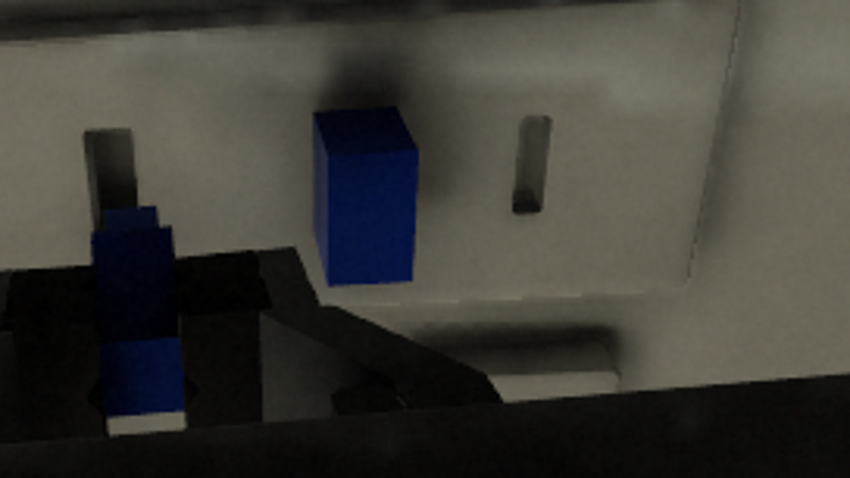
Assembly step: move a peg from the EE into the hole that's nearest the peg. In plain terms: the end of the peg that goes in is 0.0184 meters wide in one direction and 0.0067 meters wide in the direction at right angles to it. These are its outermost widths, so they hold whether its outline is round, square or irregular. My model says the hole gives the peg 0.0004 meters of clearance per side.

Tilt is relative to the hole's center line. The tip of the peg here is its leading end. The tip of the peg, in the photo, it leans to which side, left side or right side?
left
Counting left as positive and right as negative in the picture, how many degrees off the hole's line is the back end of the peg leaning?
-3°
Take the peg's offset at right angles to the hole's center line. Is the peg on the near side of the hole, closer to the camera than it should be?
Yes
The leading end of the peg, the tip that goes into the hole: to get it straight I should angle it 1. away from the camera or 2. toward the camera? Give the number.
2
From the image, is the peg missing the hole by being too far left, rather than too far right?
No
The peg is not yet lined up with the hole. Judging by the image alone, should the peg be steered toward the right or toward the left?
Toward the left
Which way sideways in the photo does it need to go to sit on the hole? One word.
left
